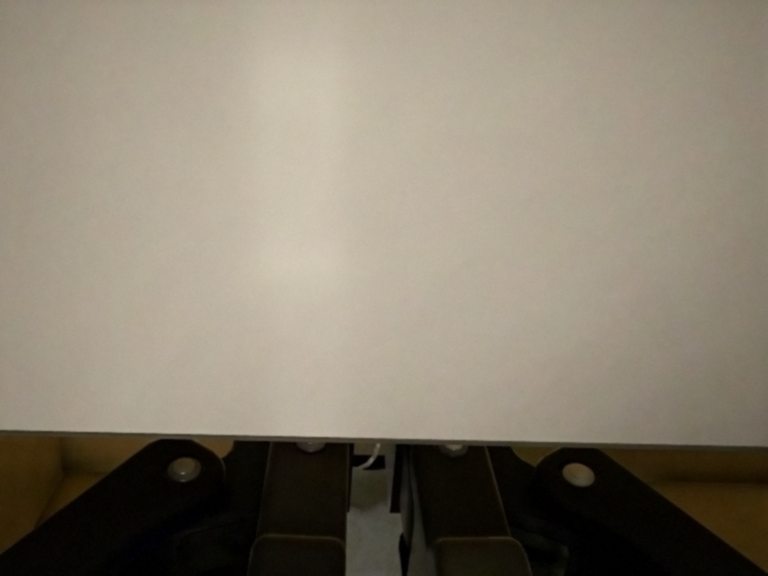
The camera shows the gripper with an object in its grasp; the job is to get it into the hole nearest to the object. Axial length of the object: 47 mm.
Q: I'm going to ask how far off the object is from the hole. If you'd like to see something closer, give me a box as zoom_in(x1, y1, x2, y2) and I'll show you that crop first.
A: zoom_in(270, 420, 400, 550)
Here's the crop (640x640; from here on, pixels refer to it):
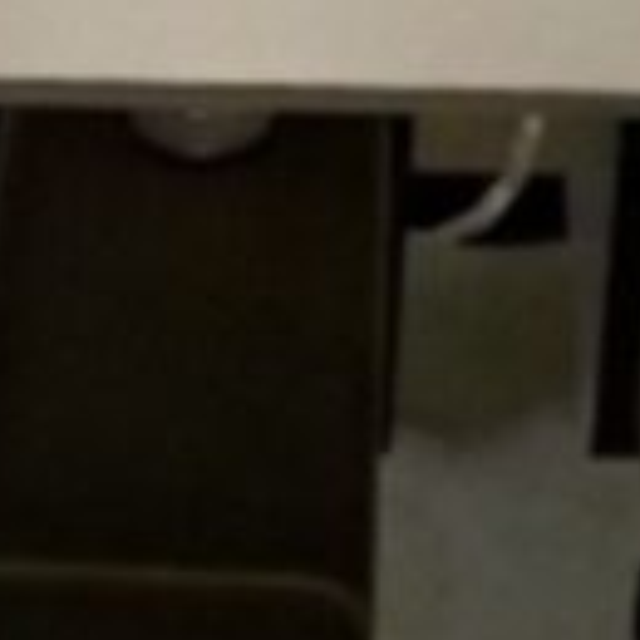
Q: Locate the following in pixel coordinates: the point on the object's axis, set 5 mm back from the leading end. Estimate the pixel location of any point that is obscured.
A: (437, 146)
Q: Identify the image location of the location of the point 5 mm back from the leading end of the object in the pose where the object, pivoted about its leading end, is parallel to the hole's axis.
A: (437, 154)
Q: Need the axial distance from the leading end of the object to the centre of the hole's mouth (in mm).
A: 0.5
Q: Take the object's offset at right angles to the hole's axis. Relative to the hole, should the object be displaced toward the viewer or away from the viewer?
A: Away from the viewer
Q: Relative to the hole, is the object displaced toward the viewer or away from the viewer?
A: Toward the viewer
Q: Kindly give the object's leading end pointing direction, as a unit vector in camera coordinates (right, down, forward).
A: [-0.07, 0.97, 0.24]
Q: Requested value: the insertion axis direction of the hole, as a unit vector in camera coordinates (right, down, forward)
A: [-0.07, 0.93, 0.37]
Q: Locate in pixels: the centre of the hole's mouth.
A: (431, 207)
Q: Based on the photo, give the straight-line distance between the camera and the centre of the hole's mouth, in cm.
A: 18.6 cm
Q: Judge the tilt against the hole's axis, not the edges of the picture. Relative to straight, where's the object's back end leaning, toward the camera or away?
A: It's leaning away from the camera.
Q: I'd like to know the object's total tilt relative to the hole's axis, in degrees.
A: 7.6
